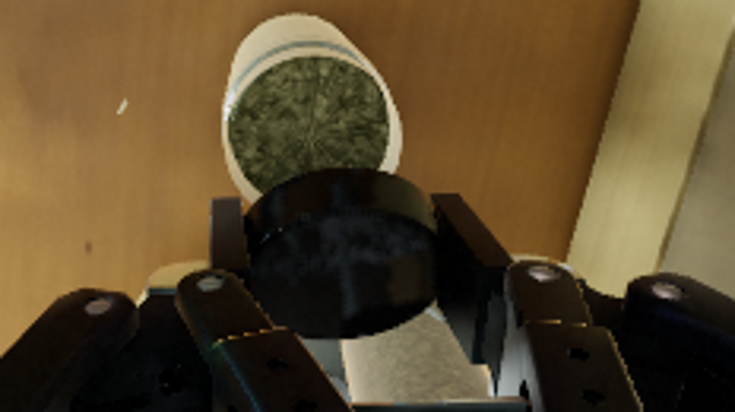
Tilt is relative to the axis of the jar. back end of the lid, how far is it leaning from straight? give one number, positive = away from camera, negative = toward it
+27°
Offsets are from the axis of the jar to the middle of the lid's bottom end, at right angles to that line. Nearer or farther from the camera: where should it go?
nearer
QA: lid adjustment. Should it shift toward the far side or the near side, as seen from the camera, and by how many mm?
Near side, 21.6 mm
